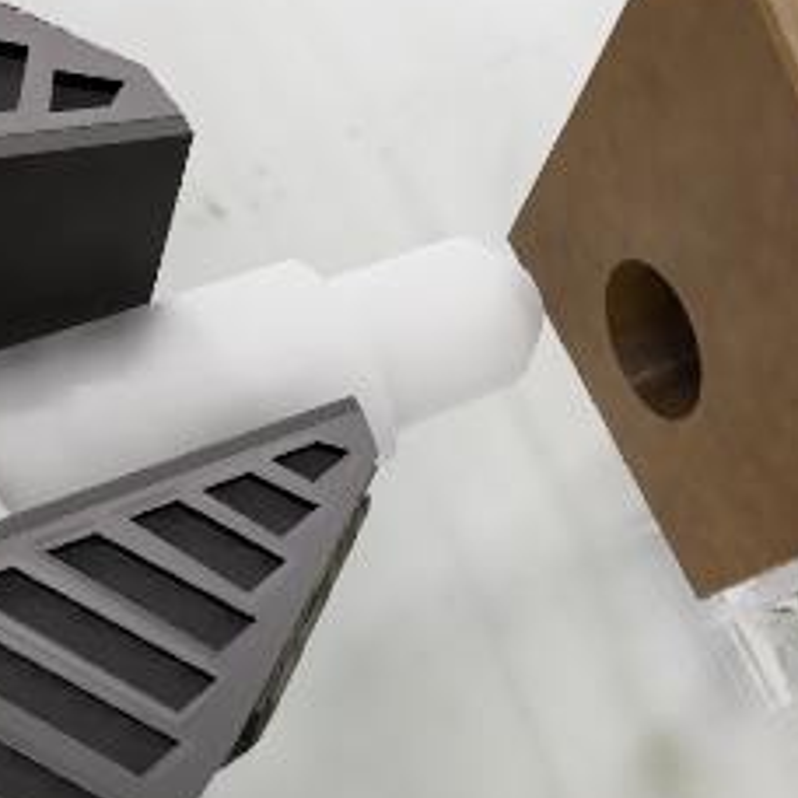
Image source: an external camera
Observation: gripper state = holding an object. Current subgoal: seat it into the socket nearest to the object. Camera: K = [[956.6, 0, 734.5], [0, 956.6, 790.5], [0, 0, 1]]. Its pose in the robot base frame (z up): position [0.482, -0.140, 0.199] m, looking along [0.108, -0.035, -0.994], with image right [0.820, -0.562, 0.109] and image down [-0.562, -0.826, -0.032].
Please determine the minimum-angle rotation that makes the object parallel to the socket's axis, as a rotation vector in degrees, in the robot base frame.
[0, -1, 0]
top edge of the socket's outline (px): (622, 260)

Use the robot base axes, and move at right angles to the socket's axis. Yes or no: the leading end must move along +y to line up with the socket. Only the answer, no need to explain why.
no

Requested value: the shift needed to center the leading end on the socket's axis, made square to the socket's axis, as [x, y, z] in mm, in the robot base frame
[0.6, -10.4, 2.0]

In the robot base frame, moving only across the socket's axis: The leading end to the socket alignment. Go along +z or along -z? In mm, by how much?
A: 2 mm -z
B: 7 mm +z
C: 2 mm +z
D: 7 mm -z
C
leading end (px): (527, 297)
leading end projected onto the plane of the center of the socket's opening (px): (591, 274)
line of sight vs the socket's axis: 57.7°

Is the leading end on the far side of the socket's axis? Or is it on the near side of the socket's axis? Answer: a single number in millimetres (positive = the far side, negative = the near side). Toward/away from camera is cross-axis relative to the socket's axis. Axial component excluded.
+7

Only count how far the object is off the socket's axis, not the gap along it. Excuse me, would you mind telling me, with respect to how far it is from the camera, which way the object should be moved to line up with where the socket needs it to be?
Nearer the camera

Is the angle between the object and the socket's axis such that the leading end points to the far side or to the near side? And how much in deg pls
1.1° to the far side
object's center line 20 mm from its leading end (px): (353, 362)
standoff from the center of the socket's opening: 8 mm
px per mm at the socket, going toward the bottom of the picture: 10.4
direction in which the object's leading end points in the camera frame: [0.73, -0.53, 0.43]
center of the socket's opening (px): (651, 343)
